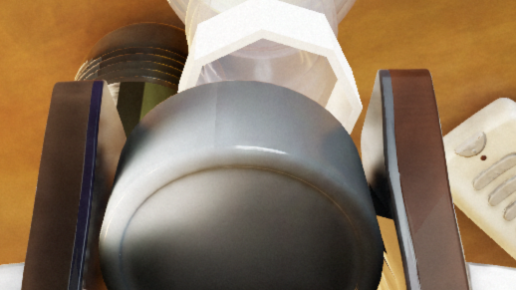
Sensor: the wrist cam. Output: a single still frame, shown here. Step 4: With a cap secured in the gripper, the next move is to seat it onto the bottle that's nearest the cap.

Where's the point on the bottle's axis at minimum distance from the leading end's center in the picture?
(271, 174)
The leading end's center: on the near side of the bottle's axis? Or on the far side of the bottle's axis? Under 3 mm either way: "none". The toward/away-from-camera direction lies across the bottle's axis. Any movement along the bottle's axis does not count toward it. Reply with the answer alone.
none
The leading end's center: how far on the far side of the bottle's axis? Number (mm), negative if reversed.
1.8
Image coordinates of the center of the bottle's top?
(267, 114)
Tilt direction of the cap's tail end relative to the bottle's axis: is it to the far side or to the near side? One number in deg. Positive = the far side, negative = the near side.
0
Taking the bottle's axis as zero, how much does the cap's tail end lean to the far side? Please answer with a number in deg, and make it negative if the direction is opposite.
0
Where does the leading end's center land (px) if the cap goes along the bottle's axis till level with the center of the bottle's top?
(238, 124)
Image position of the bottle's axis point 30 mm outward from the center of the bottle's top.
(276, 235)
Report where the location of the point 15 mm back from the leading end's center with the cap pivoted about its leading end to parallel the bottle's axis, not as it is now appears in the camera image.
(239, 256)
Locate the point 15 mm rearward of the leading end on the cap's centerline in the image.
(240, 256)
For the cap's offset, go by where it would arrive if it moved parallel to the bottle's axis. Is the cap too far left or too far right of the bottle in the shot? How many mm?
Left, 4.6 mm
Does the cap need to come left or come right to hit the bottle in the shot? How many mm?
Right, 4.6 mm
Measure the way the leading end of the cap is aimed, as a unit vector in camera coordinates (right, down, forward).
[0.03, -0.50, 0.87]
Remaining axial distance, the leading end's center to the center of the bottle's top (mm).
16.6 mm
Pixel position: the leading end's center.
(239, 185)
